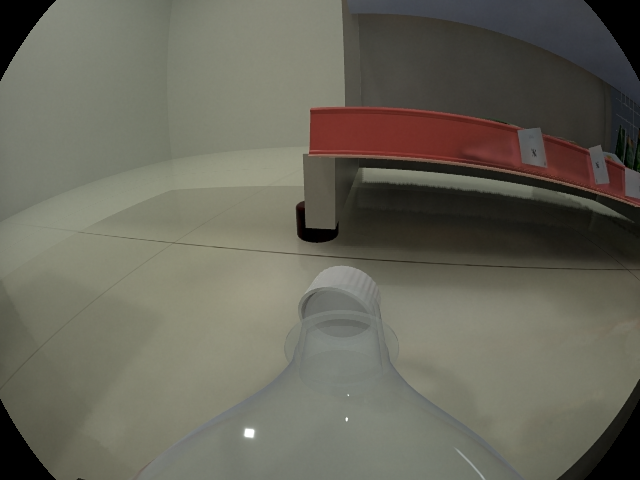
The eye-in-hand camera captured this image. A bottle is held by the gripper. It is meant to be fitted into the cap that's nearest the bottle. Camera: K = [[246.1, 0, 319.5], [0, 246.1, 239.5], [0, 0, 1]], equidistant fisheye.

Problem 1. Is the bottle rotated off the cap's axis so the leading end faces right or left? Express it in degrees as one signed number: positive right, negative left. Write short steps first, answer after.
Leading end at (342, 315)
30 mm back along its center line: (339, 392)
If it were straight, that would be at (308, 388)
The difference has a component of 29.7 px right
At about 4.03 px/mm, that's 29.7 / 4.03 = 7.4 mm
Its rear end leans asin(7.4 / 30) = 14° that way, so its leading end points left
Final answer: -14

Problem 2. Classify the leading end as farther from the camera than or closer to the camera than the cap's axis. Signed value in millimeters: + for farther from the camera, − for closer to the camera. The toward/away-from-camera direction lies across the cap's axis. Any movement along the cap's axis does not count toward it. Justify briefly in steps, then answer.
Leading end at (342, 315), cap at (335, 320)
Gap along the axis ≈ 4.9 mm
Pushed straight in, it lands at (346, 306)
Its miss has a component of 17.5 px closer to the camera
Scale that way ≈ 2.0 px/mm
Offset = 17.5 / 2.0 = 8.8 mm
Final answer: -8.8

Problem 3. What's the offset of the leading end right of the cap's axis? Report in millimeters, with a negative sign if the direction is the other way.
1.6

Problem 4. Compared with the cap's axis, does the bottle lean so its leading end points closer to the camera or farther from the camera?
Farther

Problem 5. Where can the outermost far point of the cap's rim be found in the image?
(325, 341)

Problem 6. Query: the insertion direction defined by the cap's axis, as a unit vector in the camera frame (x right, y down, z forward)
[0.34, -0.39, 0.85]

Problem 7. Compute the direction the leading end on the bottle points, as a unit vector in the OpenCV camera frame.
[0.09, -0.40, 0.91]

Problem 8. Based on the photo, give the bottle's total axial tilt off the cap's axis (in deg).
15°
